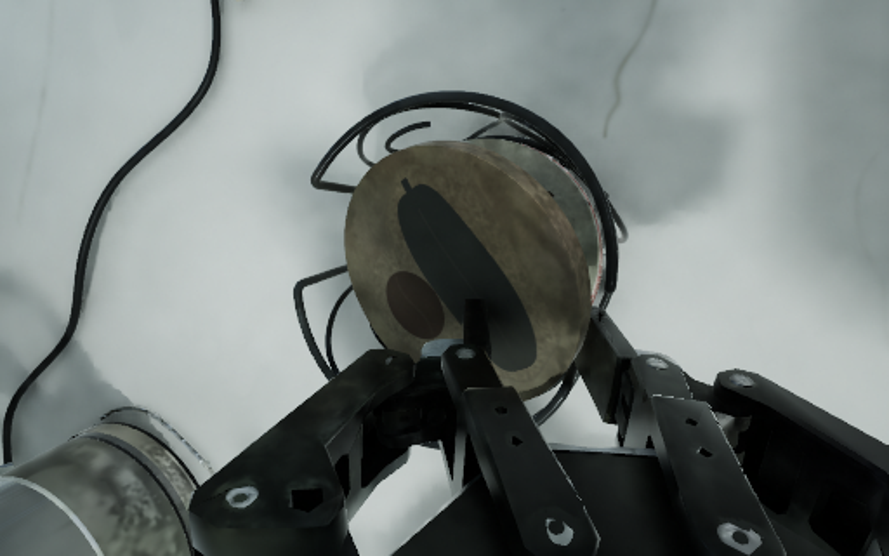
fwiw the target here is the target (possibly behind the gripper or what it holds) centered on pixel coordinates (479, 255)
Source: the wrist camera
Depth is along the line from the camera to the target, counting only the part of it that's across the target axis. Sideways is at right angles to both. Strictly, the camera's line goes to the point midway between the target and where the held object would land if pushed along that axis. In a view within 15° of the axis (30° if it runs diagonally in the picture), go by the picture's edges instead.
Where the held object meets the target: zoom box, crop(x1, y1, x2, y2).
crop(220, 20, 740, 540)
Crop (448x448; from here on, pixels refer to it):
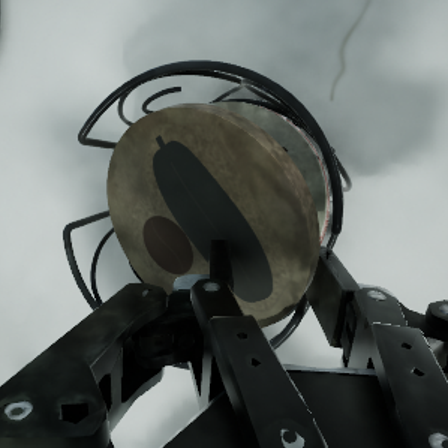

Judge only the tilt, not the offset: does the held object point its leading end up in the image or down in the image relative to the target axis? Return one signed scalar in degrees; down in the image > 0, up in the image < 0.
-6

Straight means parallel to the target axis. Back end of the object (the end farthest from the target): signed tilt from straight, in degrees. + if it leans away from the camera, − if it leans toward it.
21°

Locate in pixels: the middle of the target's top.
[223, 202]

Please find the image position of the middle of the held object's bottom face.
[206, 221]

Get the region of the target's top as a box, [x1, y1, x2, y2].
[136, 102, 325, 296]

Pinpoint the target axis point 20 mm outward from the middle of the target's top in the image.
[211, 207]

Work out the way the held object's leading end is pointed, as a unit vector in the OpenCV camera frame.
[0.56, -0.40, 0.72]

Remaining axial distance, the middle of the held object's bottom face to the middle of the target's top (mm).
Hard to tell at this size: about 22 to 44 mm. A closer look would help.

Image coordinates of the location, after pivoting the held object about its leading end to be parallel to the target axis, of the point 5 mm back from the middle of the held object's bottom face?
[202, 223]

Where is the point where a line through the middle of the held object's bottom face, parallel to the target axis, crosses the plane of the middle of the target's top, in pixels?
[228, 209]
